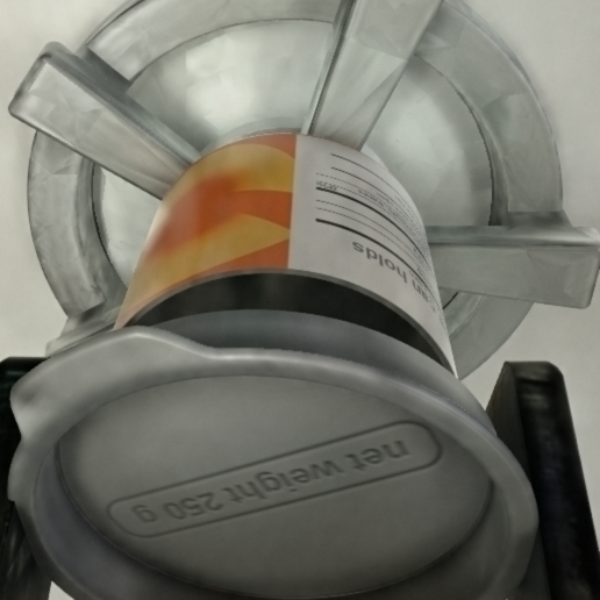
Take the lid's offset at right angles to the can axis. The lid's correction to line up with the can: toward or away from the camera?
Away

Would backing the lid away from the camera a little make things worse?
No

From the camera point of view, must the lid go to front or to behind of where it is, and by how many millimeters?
To behind, 17 mm

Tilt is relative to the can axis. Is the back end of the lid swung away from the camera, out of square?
Yes

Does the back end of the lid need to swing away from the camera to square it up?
No
